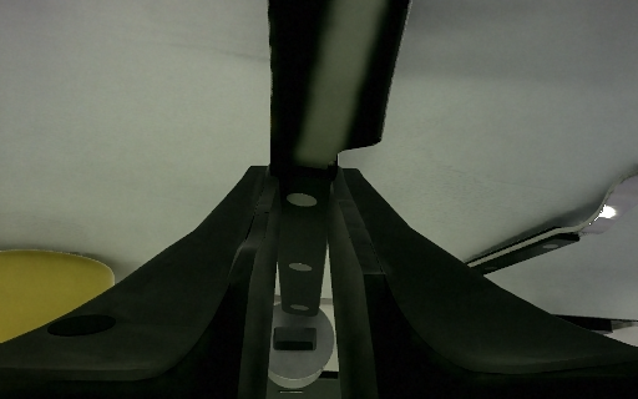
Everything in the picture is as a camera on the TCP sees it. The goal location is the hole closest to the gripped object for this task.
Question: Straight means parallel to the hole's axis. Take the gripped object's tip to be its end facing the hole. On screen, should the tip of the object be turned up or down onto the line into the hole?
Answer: up
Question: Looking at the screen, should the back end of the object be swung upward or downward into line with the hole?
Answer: downward
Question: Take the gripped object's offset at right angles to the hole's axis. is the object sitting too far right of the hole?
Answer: yes
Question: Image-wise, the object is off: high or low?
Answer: High
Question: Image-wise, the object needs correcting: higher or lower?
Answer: Lower
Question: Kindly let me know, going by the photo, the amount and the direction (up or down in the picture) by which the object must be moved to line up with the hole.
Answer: Down, 11 mm
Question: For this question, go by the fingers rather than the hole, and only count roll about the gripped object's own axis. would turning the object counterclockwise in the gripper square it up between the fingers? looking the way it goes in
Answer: yes
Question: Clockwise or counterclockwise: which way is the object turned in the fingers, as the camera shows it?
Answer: clockwise
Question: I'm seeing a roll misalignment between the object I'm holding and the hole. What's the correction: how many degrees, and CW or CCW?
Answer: 7° CCW
